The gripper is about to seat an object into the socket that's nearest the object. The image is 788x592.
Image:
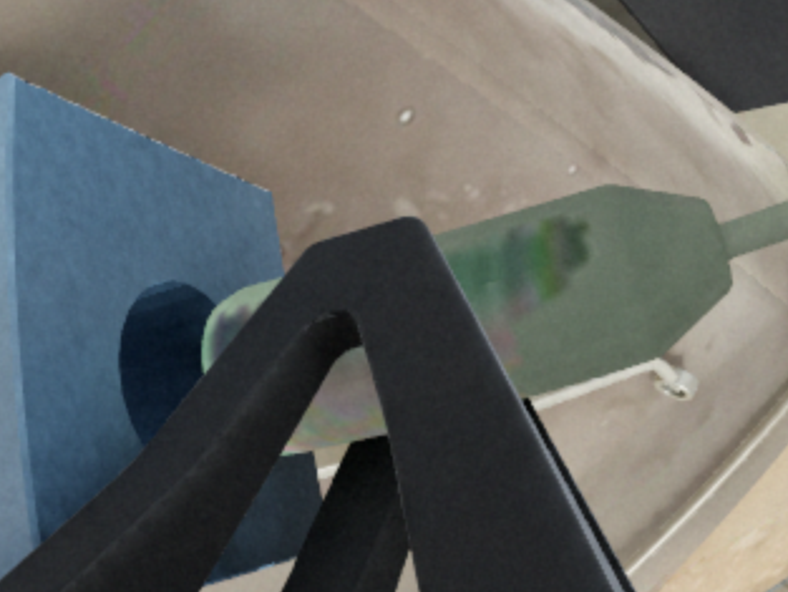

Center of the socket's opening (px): (192, 383)
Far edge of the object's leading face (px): (284, 367)
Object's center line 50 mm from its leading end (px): (638, 269)
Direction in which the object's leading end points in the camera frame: [-0.90, 0.31, 0.30]
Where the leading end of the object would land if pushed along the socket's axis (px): (236, 378)
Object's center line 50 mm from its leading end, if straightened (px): (638, 271)

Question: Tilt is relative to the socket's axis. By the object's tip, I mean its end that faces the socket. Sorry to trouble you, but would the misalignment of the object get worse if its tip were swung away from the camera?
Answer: No

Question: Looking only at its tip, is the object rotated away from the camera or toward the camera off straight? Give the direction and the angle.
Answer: Toward the camera, 2°

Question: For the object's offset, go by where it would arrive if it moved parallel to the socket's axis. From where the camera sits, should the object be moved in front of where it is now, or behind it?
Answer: in front

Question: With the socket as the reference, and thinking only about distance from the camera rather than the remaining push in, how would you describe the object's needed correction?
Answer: Closer to the camera
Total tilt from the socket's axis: 2°
